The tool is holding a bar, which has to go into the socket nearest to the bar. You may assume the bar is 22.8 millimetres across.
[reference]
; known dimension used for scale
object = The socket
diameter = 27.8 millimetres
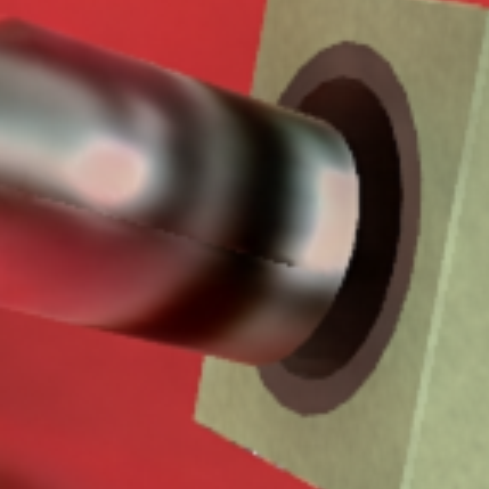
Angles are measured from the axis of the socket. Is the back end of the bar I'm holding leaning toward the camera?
Yes.
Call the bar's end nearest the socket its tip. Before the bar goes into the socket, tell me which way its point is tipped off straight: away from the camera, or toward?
Away
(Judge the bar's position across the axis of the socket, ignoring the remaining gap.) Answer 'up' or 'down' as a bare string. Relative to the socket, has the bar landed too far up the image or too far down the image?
down
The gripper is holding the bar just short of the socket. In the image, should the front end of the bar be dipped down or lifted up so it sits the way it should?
up
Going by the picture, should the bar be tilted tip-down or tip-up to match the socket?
tip-up
